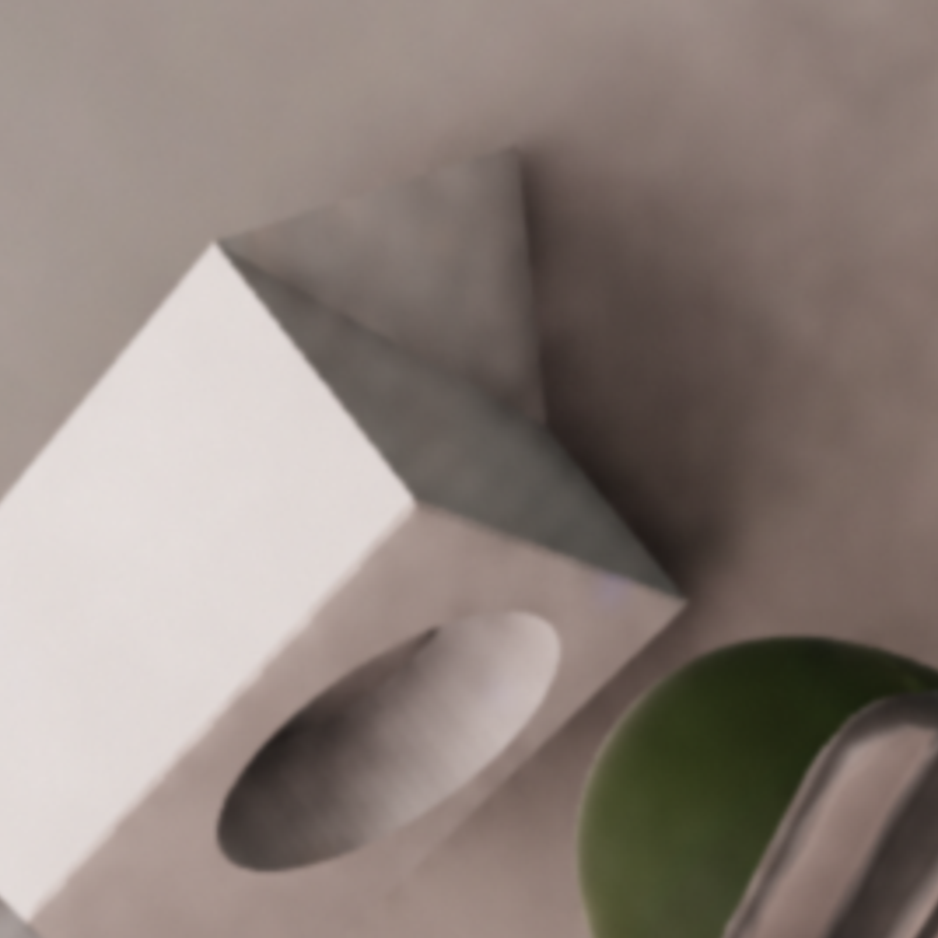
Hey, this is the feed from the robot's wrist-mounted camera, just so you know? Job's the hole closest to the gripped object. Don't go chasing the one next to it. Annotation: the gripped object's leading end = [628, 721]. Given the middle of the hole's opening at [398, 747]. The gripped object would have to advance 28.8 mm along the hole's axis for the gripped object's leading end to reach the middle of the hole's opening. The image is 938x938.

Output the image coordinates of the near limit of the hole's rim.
[331, 684]
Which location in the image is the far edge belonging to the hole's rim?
[449, 795]
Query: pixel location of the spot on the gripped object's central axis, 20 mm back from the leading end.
[740, 811]
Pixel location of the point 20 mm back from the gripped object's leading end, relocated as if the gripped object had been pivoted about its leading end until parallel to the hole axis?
[717, 833]
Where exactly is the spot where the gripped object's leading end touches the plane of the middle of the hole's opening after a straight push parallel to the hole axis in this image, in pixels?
[507, 567]
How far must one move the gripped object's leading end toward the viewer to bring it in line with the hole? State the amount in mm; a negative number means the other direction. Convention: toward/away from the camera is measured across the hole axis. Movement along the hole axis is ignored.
-29
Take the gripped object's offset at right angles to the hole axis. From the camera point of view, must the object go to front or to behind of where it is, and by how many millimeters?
To behind, 29 mm
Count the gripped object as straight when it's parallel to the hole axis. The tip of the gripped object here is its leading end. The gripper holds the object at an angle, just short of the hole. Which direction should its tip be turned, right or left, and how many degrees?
Right, 12 degrees
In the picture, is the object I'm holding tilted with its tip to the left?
Yes
